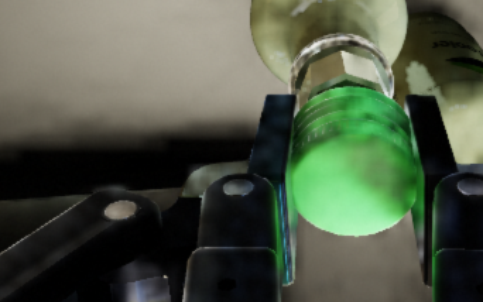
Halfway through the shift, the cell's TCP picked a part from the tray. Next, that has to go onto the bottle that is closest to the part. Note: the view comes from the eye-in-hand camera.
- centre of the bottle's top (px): (347, 116)
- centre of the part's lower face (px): (351, 134)
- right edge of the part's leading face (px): (412, 126)
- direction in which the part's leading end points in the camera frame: [0.06, -0.42, 0.90]
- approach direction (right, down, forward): [-0.01, -0.26, 0.97]
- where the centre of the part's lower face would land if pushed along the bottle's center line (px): (348, 119)
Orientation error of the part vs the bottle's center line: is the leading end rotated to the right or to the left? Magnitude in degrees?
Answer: 6 degrees right
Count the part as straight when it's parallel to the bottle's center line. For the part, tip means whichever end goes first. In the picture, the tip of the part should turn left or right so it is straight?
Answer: left
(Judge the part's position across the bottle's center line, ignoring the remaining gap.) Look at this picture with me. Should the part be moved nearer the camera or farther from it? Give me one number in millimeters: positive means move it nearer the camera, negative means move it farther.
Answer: +0.6 mm
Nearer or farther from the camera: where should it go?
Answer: nearer
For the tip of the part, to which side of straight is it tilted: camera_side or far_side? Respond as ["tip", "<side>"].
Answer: ["tip", "camera_side"]
